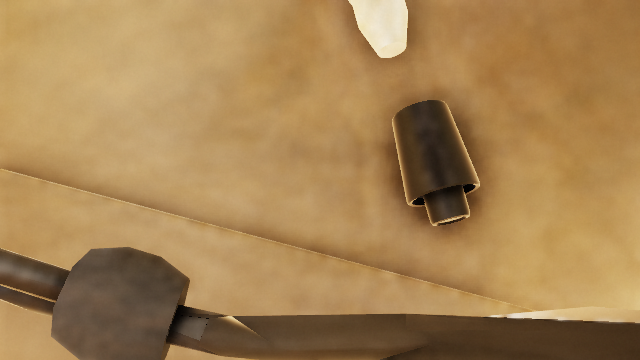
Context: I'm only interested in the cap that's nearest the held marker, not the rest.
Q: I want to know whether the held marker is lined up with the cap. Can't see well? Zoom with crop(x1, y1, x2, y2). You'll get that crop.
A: crop(330, 0, 500, 170)
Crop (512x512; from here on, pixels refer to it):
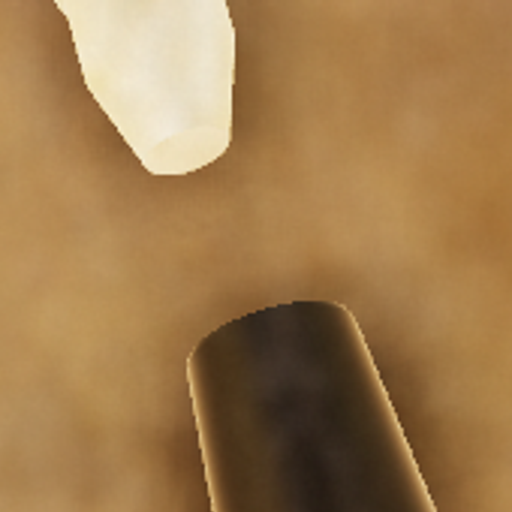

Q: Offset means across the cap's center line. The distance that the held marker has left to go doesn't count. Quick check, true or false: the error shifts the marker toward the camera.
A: True
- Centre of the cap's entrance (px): (269, 342)
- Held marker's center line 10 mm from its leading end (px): (159, 59)
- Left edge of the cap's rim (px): (190, 366)
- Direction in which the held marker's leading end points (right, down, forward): [0.22, 0.94, -0.27]
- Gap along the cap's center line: 19.5 mm
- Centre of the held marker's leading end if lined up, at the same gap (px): (213, 153)
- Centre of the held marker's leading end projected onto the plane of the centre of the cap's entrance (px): (242, 342)
